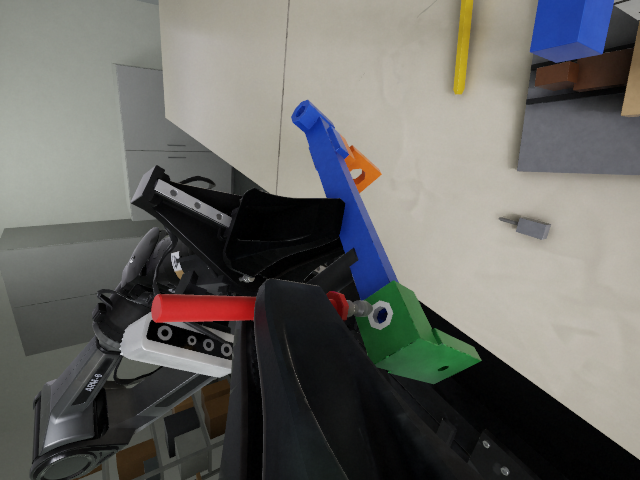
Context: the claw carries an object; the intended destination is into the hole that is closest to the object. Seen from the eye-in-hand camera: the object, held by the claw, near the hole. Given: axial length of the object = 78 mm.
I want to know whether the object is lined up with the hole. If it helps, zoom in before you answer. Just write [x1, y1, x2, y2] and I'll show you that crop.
[320, 250, 420, 350]
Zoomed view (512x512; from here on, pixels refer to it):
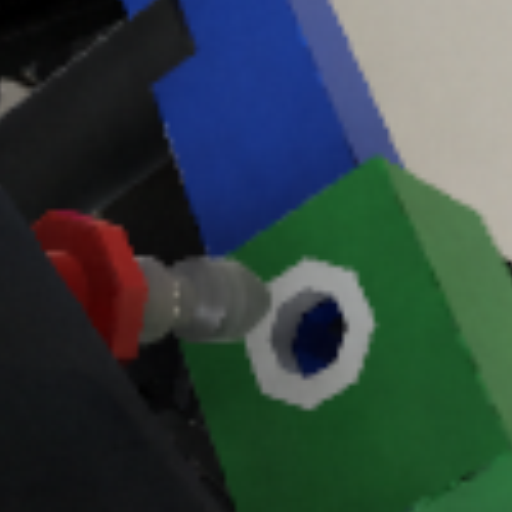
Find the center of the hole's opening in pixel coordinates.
(308,332)
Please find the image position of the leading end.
(256,300)
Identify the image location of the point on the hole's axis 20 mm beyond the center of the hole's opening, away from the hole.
(151,263)
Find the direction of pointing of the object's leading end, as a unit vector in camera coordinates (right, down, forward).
[0.72, 0.14, 0.68]
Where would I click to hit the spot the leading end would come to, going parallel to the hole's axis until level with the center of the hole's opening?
(309,324)
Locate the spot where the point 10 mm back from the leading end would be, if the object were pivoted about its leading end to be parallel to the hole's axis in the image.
(176,264)
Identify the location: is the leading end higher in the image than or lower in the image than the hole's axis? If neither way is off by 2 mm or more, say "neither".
neither
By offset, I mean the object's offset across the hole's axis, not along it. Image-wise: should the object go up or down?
Down
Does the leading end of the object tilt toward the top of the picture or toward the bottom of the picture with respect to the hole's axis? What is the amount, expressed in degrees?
up, 15 degrees
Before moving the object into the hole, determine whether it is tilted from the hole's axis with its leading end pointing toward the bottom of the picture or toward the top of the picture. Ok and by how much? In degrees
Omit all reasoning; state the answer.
up, 15 degrees
